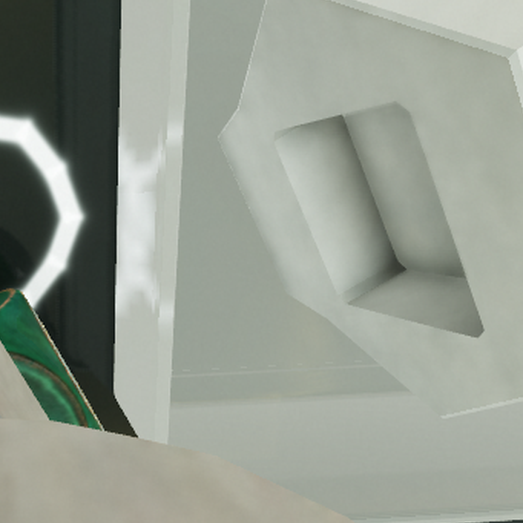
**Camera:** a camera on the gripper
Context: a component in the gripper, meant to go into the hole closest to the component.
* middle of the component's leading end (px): [67, 367]
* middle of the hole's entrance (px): [365, 224]
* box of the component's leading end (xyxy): [19, 286, 115, 450]
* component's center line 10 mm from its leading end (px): [34, 387]
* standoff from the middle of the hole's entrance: 77.0 mm
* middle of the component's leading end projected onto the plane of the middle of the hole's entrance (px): [340, 207]
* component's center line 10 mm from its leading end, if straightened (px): [34, 387]

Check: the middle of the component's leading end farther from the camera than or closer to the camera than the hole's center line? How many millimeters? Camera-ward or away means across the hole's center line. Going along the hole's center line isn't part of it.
5.8 mm farther

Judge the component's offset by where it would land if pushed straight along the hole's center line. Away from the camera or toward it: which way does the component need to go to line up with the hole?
toward

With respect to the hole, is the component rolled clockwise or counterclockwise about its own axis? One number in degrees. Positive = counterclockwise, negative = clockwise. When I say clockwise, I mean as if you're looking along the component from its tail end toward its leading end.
1

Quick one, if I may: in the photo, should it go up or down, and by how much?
Down, 6.5 mm

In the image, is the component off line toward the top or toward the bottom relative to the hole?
Toward the top
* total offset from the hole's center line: 8.7 mm
